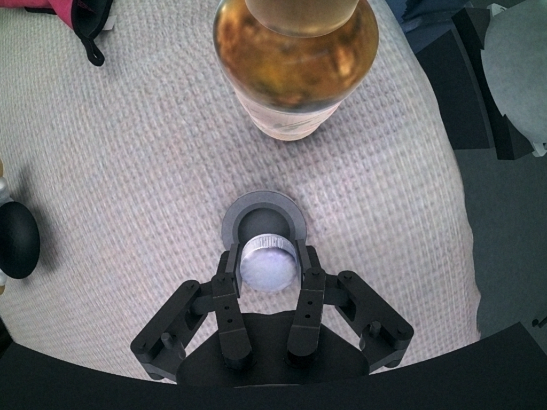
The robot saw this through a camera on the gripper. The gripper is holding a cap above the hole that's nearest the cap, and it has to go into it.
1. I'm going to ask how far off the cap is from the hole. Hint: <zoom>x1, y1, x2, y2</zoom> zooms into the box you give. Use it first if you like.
<zoom>200, 170, 330, 300</zoom>
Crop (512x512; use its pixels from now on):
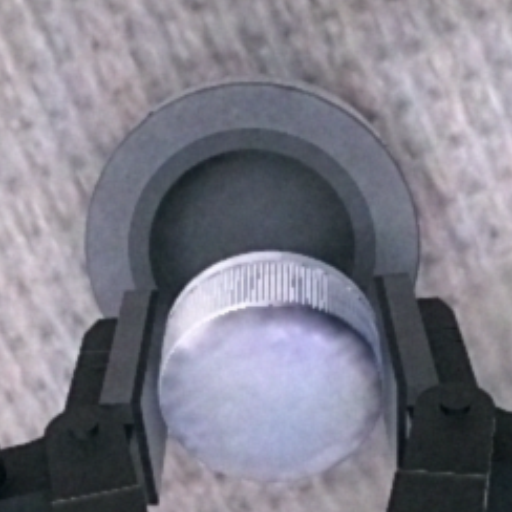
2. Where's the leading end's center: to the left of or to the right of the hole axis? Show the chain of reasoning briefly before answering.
Leading end at x=272, y=344, hole at x=251, y=251
Gap along the axis ≈ 19.9 mm
Pushed straight in, it lands at x=273, y=311
Its miss has a component of 26.1 px to the right
Scale that way ≈ 4.92 px/mm
Offset = 26.1 / 4.92 = 5.3 mm
So: Right
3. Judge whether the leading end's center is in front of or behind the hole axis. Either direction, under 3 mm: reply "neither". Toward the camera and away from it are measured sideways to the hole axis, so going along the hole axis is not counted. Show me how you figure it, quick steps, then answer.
Leading end at x=272, y=344, hole at x=251, y=251
Gap along the axis ≈ 19.9 mm
Pushed straight in, it lands at x=273, y=311
Its miss has a component of 57.8 px away from the viewer
Scale that way ≈ 4.7 px/mm
Offset = 57.8 / 4.7 = 12.3 mm
So: Behind
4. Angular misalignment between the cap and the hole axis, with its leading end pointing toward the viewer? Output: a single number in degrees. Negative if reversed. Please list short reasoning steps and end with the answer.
Leading end at x=272, y=344
10 mm back along its center line: x=271, y=375
If it were straight, that would be at x=271, y=363
The difference has a component of 11.6 px away from the viewer
At about 5.2 px/mm, that's 11.6 / 5.2 = 2.2 mm
Its back end leans asin(2.2 / 10) = 13° that way, so its leading end points toward the viewer
So: 13
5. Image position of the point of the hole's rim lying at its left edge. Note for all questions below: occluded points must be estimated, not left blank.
x=148, y=242
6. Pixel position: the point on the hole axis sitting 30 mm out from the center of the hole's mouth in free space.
x=246, y=296
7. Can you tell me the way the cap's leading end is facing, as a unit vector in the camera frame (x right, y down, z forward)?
[-0.01, -0.37, 0.93]
